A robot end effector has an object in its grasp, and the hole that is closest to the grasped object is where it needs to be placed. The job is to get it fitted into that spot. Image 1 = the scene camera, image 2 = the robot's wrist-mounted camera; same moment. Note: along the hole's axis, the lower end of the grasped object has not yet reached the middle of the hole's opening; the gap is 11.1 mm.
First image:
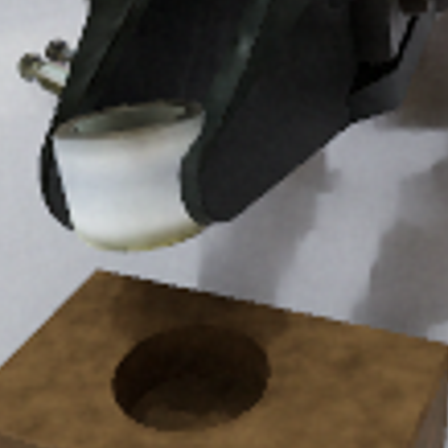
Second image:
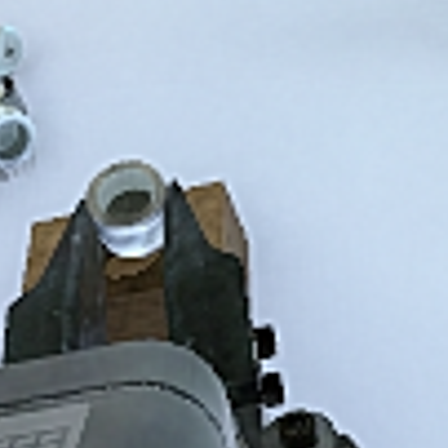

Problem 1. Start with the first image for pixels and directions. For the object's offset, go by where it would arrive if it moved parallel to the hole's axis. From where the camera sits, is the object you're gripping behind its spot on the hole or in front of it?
Behind

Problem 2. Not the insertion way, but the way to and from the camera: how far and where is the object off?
9.7 mm too far from the camera

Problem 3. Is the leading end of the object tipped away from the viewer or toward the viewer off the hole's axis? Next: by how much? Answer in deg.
Toward, 13°
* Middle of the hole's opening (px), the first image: (190, 374)
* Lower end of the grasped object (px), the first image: (150, 233)
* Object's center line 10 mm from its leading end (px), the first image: (132, 135)
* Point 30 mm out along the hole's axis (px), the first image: (144, 90)
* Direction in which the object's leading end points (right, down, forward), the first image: [0.14, 0.90, 0.42]
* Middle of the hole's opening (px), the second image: (127, 246)
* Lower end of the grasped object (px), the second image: (138, 228)
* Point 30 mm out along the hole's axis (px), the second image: (70, 139)
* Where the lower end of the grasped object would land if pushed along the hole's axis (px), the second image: (158, 266)
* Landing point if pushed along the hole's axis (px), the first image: (165, 319)

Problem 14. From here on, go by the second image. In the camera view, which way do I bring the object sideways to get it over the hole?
To the left

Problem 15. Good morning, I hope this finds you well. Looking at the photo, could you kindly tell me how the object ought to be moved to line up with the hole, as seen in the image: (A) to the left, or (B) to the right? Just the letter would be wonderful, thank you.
A
